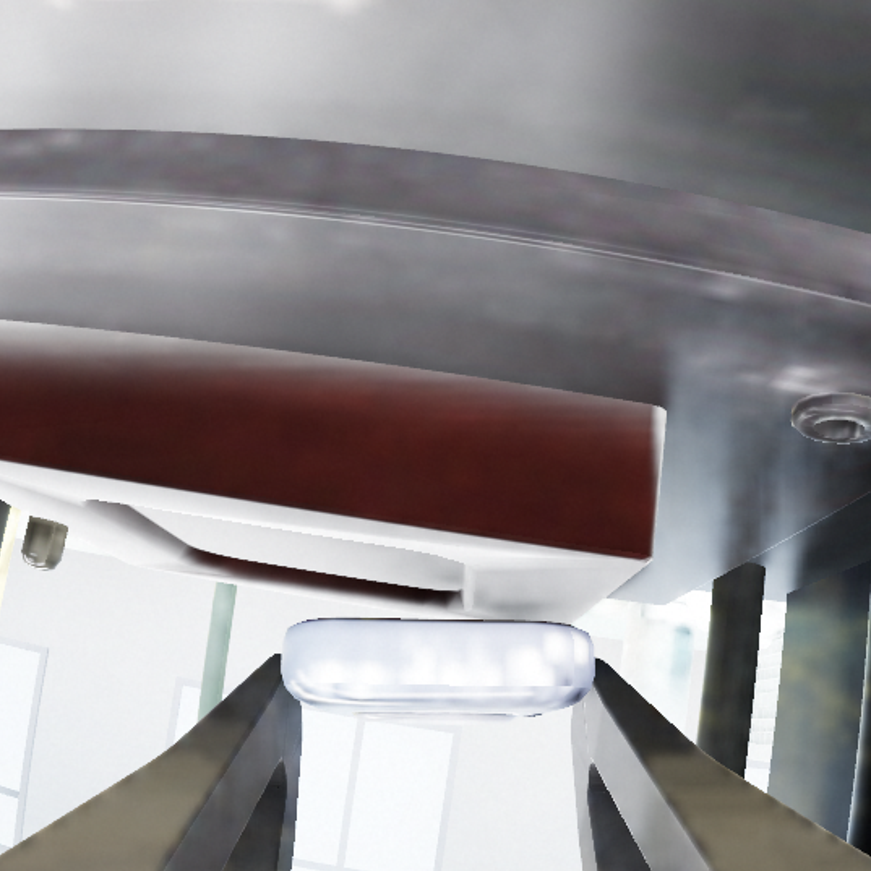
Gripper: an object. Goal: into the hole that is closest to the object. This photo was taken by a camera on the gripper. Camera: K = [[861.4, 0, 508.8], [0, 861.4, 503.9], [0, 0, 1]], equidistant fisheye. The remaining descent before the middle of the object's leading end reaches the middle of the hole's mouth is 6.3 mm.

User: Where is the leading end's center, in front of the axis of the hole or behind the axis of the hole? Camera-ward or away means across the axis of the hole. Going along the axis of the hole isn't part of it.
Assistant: behind
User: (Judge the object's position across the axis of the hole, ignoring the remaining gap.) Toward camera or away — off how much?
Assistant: 4.4 mm away from the camera.
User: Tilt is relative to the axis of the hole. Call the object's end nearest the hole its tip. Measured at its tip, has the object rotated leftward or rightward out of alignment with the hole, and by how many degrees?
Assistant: Leftward, 7.7°
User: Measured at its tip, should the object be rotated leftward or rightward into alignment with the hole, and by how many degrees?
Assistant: Rightward, 7.7°
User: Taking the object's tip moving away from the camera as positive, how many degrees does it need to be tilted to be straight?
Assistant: -3.3°
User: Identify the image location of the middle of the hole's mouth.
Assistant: (297, 566)
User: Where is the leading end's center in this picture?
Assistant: (435, 640)
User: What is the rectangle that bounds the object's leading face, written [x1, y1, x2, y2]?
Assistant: [274, 612, 605, 657]
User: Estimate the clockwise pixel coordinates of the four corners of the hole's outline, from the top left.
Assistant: (57, 492), (477, 560), (470, 615), (190, 569)
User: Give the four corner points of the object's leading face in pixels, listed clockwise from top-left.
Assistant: (274, 612), (605, 618), (546, 657), (315, 653)
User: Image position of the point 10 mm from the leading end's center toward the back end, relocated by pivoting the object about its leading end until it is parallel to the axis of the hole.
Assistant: (424, 710)
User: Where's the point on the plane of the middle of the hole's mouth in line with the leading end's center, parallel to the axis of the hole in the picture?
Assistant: (442, 595)
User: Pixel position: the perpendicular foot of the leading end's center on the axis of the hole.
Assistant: (289, 612)
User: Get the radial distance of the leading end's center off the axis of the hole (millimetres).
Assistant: 20.8 mm
